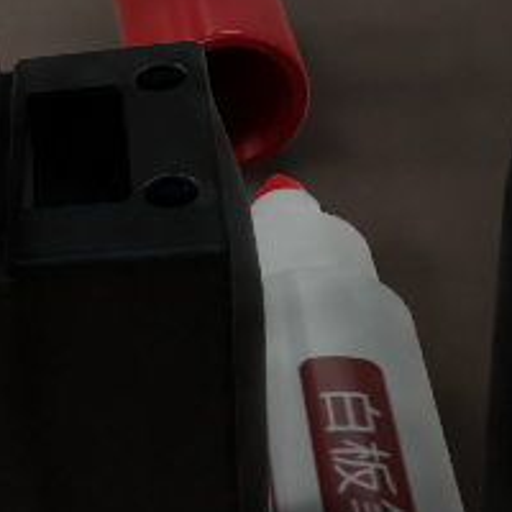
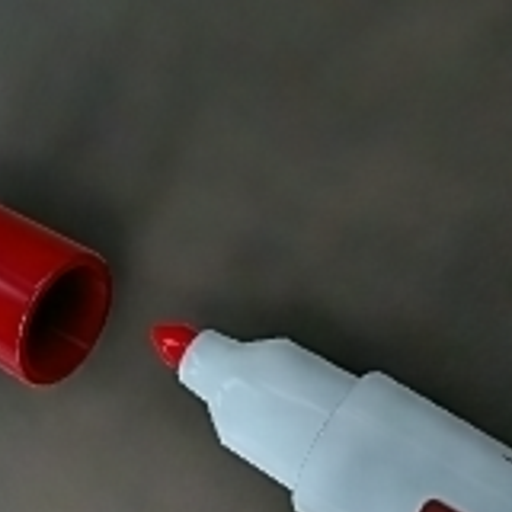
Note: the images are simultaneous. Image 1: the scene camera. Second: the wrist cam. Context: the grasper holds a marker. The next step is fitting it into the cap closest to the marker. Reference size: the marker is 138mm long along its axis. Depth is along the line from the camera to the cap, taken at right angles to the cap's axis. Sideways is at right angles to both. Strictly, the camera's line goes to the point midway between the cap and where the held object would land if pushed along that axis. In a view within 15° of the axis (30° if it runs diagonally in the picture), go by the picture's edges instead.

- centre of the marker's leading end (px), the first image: (277, 181)
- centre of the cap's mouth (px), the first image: (222, 107)
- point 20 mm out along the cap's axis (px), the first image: (254, 223)
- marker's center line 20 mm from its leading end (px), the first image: (301, 311)
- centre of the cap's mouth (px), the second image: (67, 321)
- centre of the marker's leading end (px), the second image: (156, 330)
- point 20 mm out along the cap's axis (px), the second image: (201, 395)
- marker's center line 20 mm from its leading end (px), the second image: (302, 420)
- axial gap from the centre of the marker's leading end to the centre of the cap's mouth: 11.4 mm
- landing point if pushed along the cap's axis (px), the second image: (83, 292)
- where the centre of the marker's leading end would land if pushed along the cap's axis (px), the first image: (258, 117)
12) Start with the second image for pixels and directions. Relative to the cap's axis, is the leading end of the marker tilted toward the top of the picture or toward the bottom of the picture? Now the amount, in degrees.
4° up
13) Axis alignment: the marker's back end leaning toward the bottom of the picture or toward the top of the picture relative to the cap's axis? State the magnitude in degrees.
4° down
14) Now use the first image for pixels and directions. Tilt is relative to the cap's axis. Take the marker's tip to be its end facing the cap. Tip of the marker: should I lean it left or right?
Left.
